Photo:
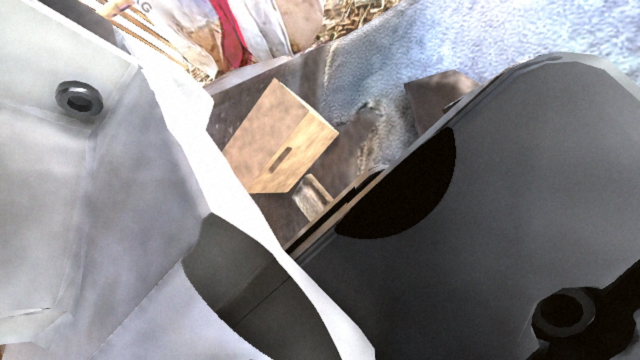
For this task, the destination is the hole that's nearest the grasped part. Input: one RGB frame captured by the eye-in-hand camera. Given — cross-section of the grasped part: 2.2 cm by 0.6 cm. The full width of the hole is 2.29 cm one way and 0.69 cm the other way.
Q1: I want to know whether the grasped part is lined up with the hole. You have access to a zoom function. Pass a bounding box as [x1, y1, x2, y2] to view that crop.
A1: [230, 110, 340, 220]
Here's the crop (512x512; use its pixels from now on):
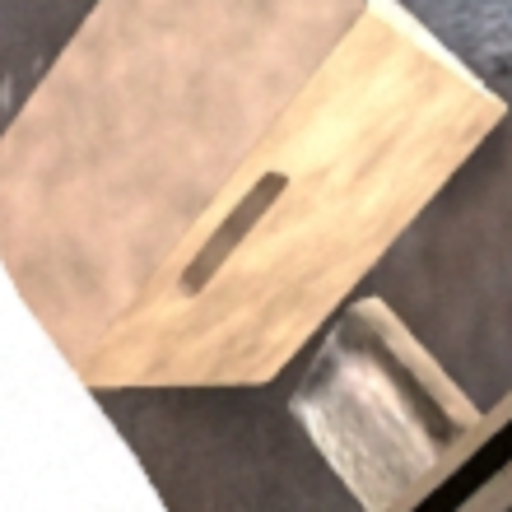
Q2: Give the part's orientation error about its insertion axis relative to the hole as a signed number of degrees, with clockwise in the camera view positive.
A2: -23°
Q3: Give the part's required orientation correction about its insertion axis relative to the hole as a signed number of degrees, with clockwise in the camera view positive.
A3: 23°
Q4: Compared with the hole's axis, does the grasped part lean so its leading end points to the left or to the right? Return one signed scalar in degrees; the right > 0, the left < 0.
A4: 1
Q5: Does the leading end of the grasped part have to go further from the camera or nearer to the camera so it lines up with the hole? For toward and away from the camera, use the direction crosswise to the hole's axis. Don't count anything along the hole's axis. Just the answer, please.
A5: Nearer
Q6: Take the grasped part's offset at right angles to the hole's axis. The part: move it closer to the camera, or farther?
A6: Closer
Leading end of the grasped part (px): (329, 354)
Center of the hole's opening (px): (227, 237)
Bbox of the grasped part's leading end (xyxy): [288, 294, 375, 409]
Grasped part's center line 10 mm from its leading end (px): (376, 411)
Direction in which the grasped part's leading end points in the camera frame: [-0.62, -0.71, 0.32]
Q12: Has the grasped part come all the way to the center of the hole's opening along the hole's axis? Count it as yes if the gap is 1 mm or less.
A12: No
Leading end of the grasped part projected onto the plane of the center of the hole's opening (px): (233, 244)
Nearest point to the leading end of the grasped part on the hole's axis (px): (324, 349)
